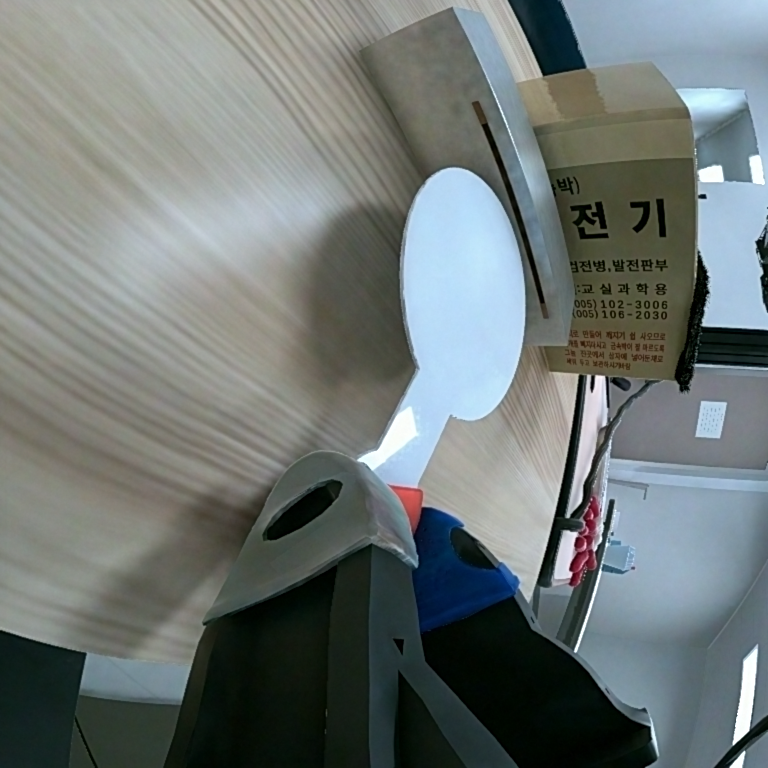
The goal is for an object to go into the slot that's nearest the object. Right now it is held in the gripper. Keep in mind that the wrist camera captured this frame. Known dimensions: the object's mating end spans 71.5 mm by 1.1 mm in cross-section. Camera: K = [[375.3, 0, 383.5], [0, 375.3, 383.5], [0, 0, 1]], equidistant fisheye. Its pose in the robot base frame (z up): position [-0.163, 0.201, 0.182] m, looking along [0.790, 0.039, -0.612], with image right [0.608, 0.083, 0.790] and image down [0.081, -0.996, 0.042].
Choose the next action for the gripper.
Swing the object's rear end 6° to the near side, pivoting on its leading end. Shift the object 2.7 mm right and 1.7 mm to the near side. Then push it straight in.

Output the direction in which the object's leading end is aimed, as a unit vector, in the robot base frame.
[0.53, 0.85, 0.07]

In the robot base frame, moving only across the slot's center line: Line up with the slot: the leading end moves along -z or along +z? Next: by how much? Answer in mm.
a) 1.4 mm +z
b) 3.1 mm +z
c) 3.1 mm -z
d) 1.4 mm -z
b
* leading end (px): (510, 225)
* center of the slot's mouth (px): (520, 221)
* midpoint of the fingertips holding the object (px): (368, 468)
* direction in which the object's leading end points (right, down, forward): [0.44, -0.80, 0.41]
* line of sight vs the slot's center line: 28°
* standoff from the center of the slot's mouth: 2.7 mm
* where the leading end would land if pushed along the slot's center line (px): (511, 222)
